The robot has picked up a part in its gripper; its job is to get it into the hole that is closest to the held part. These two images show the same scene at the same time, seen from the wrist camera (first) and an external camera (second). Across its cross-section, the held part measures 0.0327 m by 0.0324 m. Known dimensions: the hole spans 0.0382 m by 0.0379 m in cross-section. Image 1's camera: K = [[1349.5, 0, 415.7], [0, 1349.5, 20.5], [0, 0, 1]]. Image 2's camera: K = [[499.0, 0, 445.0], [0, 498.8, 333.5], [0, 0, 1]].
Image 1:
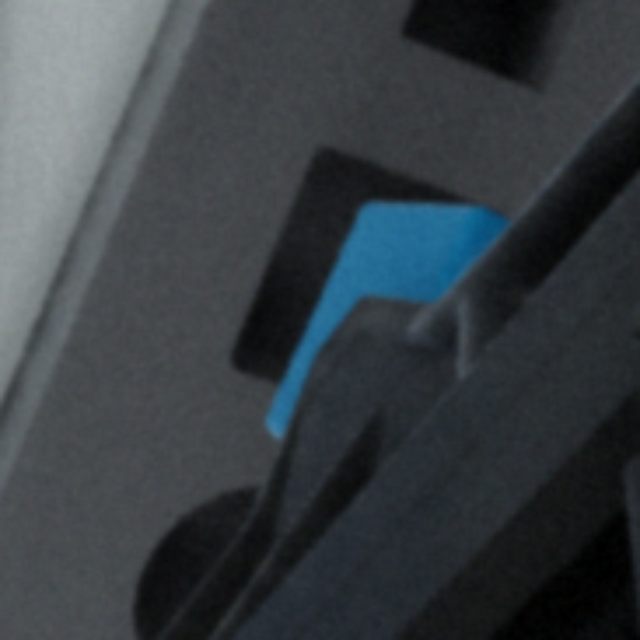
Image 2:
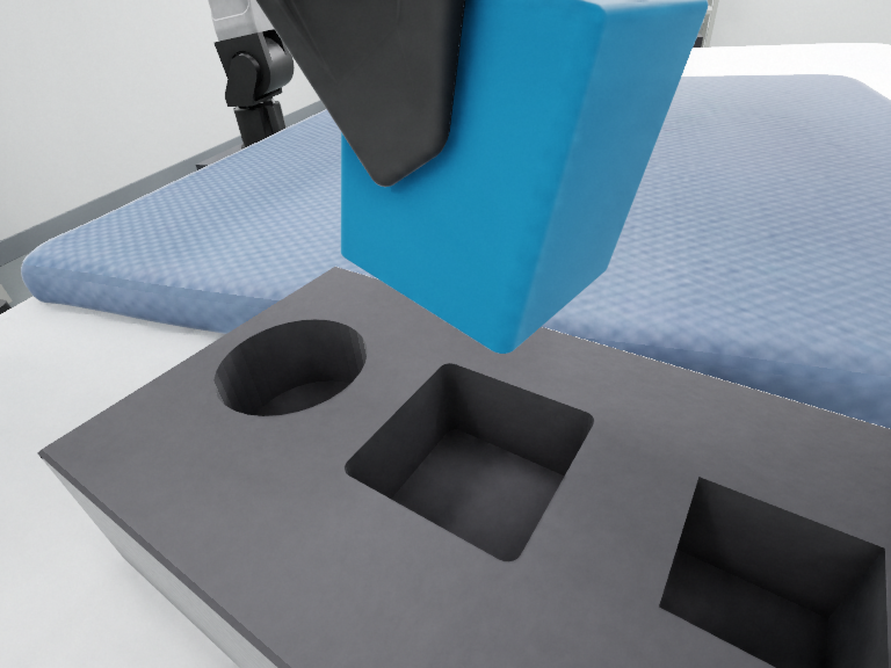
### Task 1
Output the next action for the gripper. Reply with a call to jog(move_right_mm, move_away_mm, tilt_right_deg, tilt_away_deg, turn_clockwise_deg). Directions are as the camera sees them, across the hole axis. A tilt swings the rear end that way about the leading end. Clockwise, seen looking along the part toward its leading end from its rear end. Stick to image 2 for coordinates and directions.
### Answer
jog(-2.5, -4.3, -11, 5, -6)
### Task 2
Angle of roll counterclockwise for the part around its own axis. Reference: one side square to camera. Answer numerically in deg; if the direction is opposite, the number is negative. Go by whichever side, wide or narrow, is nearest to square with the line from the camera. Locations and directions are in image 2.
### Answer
-30
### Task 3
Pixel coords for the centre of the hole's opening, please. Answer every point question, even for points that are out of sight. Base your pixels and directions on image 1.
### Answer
(380, 292)
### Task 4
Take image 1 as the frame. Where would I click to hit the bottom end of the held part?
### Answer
(421, 360)
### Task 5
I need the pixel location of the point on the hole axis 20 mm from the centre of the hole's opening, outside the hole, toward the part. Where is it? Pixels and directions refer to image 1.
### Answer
(415, 329)
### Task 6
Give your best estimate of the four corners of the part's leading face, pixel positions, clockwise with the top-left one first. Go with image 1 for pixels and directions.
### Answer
(365, 196), (568, 298), (476, 525), (260, 429)
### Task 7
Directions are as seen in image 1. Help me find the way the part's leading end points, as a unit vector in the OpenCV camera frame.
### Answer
[-0.33, 0.13, 0.93]
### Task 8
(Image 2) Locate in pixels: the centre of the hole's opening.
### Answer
(472, 442)
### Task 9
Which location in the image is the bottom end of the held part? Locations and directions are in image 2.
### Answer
(478, 260)
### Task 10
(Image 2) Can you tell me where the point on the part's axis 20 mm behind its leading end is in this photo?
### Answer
(503, 137)
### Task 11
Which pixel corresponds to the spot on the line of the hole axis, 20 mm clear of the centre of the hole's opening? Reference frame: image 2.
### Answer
(468, 365)
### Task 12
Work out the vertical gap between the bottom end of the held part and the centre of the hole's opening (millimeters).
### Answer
38.5 mm
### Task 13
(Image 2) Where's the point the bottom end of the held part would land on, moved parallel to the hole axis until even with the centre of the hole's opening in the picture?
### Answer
(484, 425)
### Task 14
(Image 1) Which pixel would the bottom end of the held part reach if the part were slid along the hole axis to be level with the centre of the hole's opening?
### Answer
(351, 283)
